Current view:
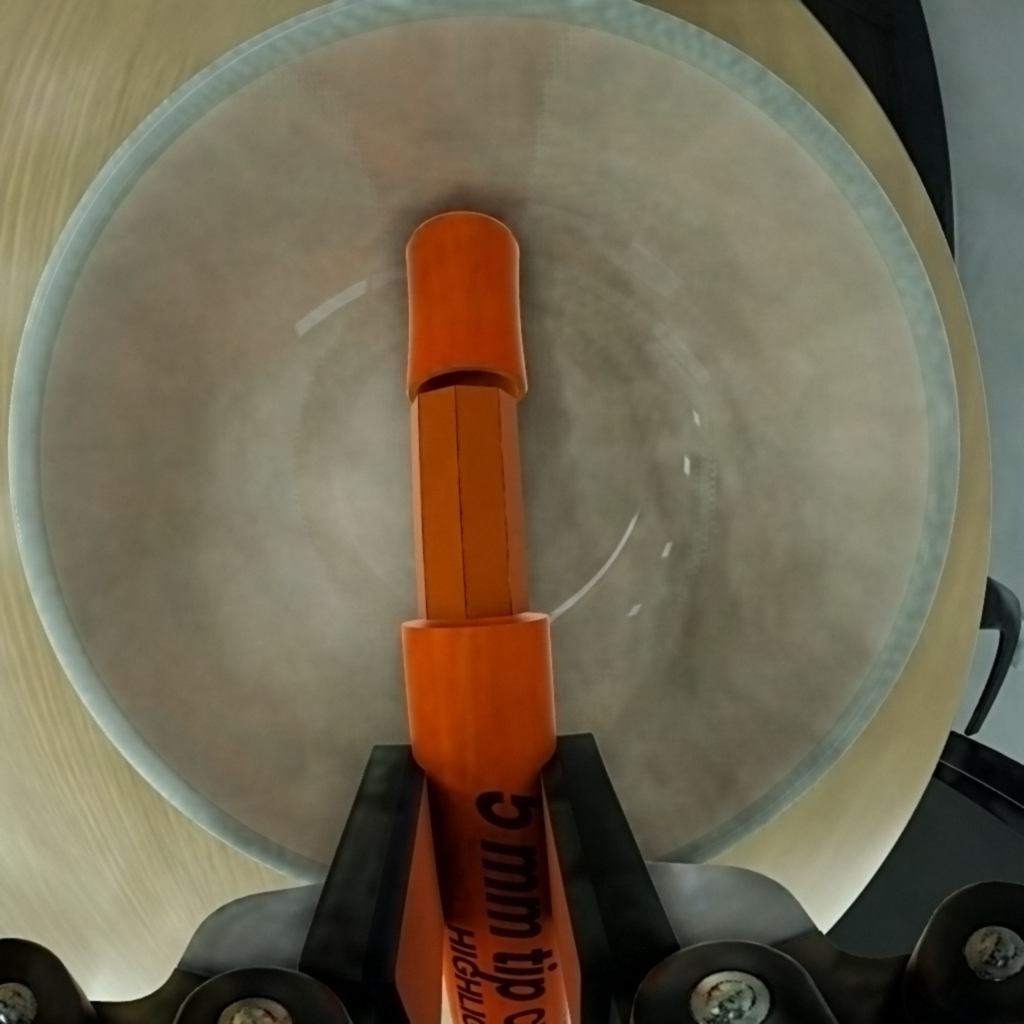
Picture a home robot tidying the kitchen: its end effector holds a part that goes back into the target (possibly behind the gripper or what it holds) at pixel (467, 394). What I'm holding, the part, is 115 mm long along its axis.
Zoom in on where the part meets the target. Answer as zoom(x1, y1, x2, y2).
zoom(190, 230, 730, 770)
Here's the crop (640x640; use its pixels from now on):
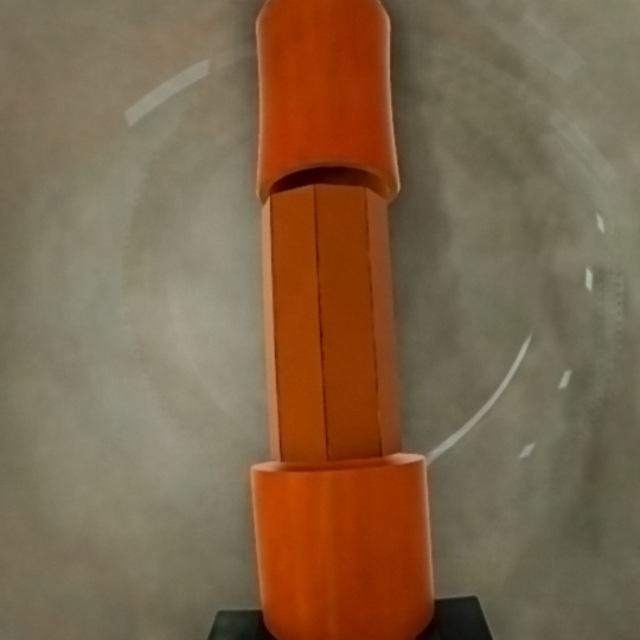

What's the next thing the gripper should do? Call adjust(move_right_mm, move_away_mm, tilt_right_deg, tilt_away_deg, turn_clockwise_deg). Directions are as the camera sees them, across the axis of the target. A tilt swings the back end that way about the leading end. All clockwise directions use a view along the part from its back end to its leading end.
adjust(0.6, 8.6, 0, -6, 0)

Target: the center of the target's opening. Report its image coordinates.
[328, 194]

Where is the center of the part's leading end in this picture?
[323, 205]

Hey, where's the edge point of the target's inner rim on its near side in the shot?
[327, 166]

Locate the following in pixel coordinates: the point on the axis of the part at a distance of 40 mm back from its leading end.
[345, 583]

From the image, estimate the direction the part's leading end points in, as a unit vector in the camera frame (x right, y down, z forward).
[-0.06, -0.99, 0.11]

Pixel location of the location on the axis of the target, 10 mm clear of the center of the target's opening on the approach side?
[331, 271]

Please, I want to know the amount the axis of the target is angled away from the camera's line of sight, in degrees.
64.6°

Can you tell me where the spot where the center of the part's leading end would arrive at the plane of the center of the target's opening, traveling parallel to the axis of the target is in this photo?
[321, 161]

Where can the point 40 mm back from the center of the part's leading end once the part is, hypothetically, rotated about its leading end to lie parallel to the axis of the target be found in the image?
[343, 593]
